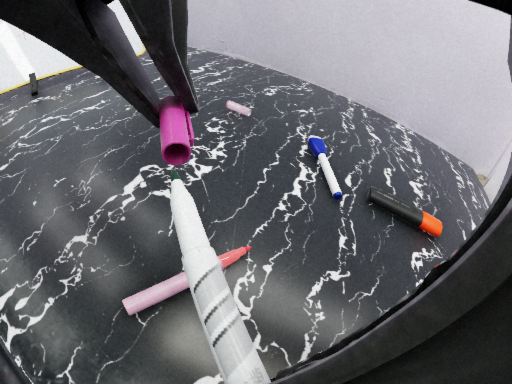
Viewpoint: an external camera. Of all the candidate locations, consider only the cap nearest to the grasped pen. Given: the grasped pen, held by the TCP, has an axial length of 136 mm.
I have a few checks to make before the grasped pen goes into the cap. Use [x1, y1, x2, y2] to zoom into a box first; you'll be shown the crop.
[130, 120, 240, 230]
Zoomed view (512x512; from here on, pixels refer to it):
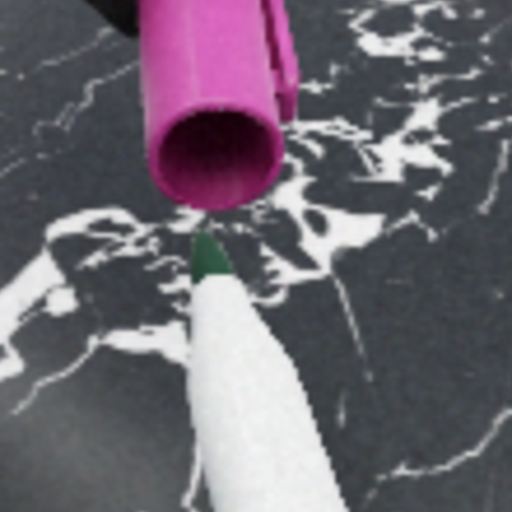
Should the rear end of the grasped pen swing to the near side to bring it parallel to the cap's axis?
yes
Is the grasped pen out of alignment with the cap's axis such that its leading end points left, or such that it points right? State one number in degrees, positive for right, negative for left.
-5
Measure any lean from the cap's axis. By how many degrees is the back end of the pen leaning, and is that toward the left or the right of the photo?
5°, toward the right.
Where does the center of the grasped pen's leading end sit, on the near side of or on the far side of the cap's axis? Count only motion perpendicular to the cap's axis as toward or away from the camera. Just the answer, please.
far side
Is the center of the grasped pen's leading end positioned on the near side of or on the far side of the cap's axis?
far side
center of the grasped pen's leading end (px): (201, 233)
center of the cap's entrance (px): (216, 158)
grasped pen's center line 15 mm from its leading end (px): (238, 373)
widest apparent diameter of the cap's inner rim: 118 px
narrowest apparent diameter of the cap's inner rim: 95 px
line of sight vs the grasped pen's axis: 43 degrees
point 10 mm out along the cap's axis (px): (227, 242)
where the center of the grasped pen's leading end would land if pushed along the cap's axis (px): (200, 220)
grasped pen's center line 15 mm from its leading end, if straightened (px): (219, 370)
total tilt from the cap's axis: 6 degrees
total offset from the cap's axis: 6.2 mm
